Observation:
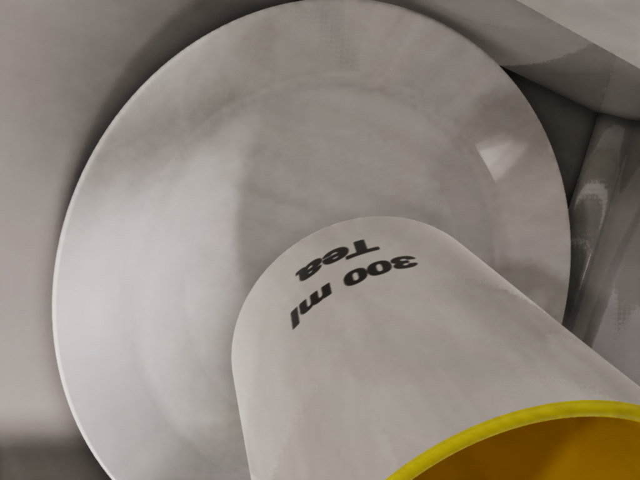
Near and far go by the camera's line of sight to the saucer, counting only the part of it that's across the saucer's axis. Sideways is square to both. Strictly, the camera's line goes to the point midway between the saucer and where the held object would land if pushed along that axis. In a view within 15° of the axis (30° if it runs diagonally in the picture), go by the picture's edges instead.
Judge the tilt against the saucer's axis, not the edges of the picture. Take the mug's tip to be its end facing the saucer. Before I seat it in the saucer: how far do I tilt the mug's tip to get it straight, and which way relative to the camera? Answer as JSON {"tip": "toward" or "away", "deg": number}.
{"tip": "toward", "deg": 4.2}
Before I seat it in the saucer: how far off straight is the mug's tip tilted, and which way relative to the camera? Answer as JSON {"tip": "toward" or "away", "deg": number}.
{"tip": "away", "deg": 4.2}
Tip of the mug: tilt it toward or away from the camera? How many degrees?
Toward, 4.2°
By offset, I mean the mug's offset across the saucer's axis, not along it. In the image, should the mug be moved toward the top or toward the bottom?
Top
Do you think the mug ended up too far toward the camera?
Yes
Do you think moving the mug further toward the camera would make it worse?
Yes
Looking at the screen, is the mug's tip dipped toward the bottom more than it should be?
No
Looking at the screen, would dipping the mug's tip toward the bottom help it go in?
Yes
